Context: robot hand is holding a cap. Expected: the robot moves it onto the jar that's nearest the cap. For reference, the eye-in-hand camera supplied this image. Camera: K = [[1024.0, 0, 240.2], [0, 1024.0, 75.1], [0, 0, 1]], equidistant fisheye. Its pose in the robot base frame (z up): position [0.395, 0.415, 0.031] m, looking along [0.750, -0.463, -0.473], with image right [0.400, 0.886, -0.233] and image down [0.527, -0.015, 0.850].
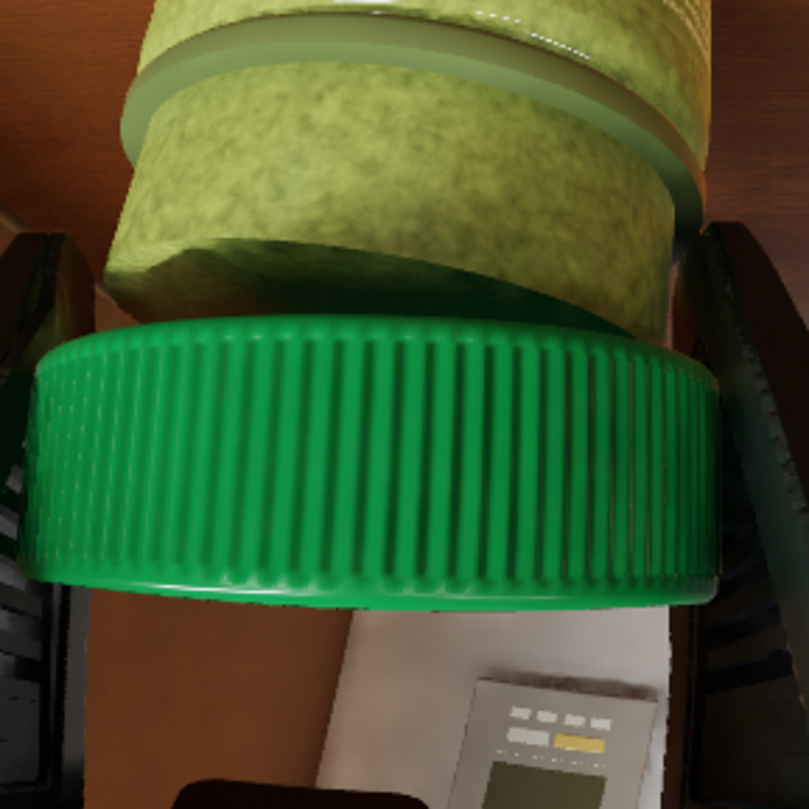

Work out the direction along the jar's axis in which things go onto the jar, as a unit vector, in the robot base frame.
[0.00, 0.00, -1.00]
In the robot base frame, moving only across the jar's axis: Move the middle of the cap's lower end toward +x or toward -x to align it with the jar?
+x
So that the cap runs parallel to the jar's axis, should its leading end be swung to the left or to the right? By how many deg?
right, 9°
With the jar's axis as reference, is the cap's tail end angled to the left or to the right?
right
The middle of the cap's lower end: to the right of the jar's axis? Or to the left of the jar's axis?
right
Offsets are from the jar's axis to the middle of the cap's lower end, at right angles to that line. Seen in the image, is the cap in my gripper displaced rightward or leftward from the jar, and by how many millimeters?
Rightward, 1 mm
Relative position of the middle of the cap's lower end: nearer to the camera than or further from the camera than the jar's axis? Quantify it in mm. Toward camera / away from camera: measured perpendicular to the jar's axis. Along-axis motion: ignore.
nearer, 4 mm
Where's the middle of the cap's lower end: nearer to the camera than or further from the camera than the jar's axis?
nearer
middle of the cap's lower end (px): [375, 408]
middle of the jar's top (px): [375, 351]
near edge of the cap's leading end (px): [397, 313]
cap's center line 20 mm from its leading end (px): [365, 607]
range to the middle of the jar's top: 10.9 cm
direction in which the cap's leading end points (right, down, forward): [0.08, -0.87, 0.49]
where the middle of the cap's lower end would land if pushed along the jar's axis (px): [388, 343]
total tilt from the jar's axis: 9°
